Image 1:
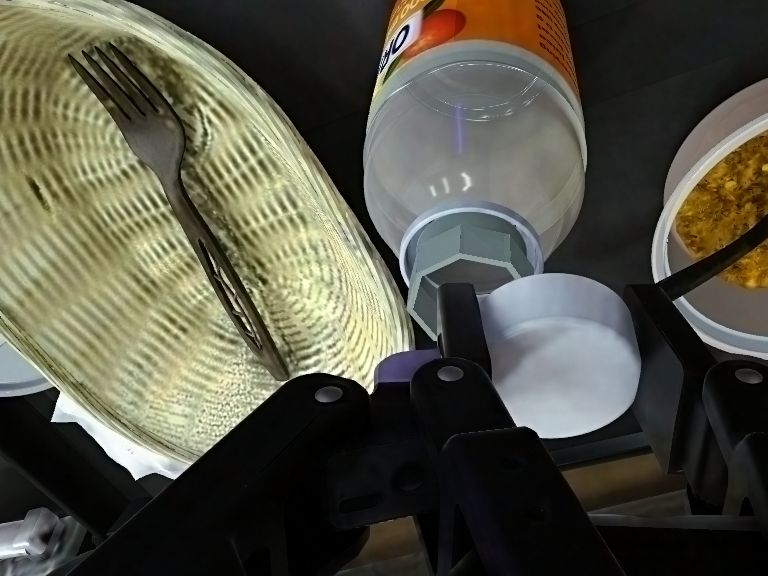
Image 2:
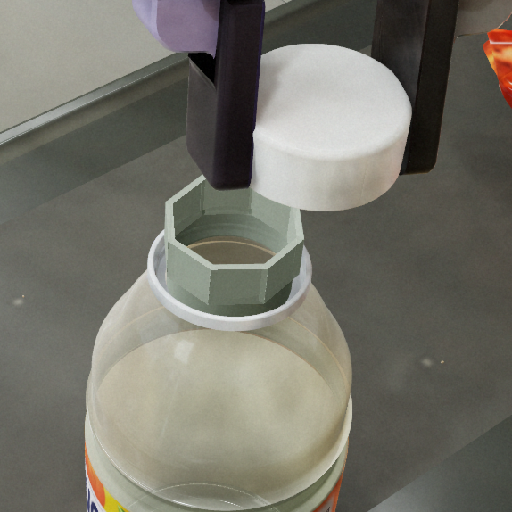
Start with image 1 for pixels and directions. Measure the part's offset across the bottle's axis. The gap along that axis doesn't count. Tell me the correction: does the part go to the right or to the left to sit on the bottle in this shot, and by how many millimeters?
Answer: To the left, 16.0 millimeters

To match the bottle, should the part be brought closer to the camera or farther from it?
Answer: Farther

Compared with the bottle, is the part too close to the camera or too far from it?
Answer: Too close
